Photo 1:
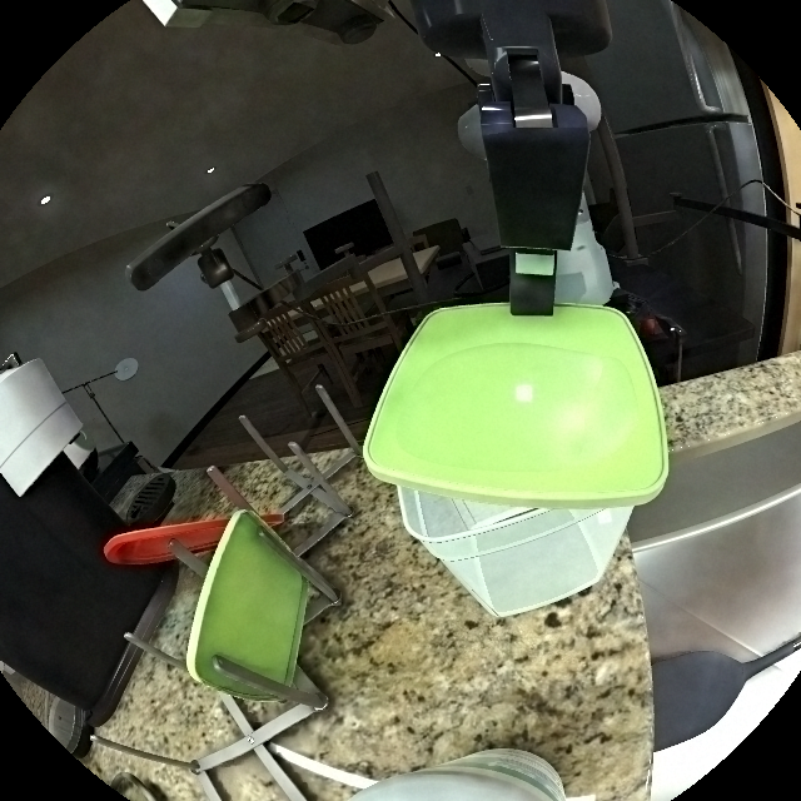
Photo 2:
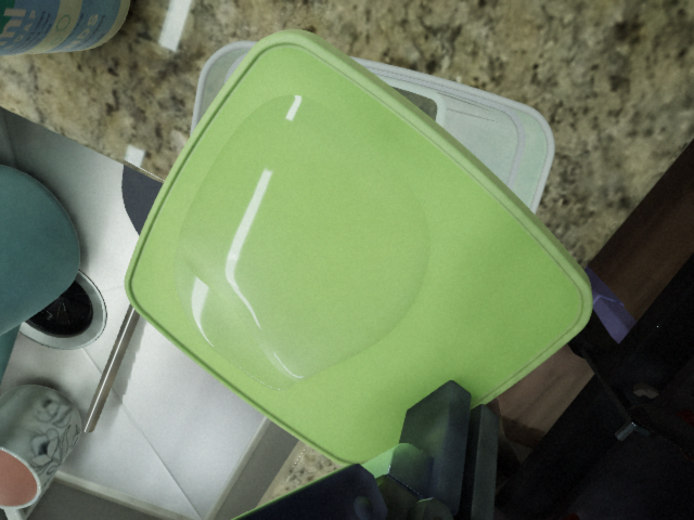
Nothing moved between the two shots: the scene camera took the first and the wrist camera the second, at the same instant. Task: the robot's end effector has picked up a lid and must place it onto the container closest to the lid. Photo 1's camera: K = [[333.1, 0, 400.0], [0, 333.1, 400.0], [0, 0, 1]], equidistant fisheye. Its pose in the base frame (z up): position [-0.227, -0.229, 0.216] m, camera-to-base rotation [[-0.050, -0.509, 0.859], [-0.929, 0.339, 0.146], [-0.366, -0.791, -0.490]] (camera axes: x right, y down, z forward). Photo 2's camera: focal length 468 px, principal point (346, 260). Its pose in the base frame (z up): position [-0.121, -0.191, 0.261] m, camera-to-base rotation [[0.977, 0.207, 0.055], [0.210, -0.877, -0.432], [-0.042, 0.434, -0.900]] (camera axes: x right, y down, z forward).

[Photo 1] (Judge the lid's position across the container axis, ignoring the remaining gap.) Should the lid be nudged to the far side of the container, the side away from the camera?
Yes
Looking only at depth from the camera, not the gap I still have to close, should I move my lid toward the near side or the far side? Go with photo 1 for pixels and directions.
Toward the far side.
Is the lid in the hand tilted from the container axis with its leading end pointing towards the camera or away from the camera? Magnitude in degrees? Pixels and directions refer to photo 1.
away, 11 degrees
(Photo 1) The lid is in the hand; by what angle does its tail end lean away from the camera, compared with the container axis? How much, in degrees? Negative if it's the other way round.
-11
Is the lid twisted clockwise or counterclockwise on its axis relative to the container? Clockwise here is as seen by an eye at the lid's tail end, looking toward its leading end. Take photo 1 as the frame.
clockwise
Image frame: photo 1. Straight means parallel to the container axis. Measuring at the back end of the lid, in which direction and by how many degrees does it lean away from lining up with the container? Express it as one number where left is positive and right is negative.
-8°
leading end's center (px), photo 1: (521, 382)
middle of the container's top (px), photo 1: (507, 415)
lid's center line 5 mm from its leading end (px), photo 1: (521, 372)
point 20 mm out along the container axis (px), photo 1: (498, 377)
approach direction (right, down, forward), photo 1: [0.37, 0.79, 0.49]
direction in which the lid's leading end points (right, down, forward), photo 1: [0.26, 0.70, 0.67]
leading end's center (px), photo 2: (330, 290)
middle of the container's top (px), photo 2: (349, 244)
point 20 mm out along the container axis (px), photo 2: (347, 274)
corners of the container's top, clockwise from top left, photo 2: (193, 17), (583, 110), (459, 403), (172, 346)
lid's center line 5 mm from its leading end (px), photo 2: (325, 299)
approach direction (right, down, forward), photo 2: [0.04, -0.43, 0.90]
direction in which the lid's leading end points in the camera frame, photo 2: [0.26, -0.46, 0.85]
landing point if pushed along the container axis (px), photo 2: (334, 265)
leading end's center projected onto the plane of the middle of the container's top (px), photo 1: (527, 412)
